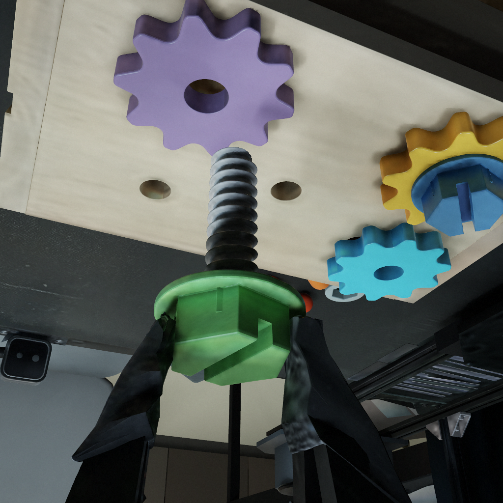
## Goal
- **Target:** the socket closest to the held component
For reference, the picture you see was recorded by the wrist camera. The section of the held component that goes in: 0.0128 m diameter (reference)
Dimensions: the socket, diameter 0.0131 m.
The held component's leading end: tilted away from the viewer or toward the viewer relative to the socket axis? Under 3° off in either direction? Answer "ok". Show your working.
If it were straight, the held component would be seen about 48° from end-on
It's seen about 46° from end-on
Its back end leans 48 - 46 = 2° toward the viewer, so its leading end points away from the viewer
Final answer: ok
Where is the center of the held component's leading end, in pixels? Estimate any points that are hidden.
[231, 160]
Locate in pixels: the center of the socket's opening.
[206, 97]
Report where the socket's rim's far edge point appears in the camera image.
[206, 113]
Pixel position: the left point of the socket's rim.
[184, 95]
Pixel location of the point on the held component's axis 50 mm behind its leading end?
[226, 322]
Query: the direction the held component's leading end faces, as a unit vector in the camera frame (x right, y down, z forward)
[0.00, -0.82, 0.58]
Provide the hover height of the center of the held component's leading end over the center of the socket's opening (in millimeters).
24.3 mm
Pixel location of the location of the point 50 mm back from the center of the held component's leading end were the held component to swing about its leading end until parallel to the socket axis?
[226, 327]
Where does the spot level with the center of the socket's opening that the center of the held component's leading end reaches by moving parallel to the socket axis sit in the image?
[233, 97]
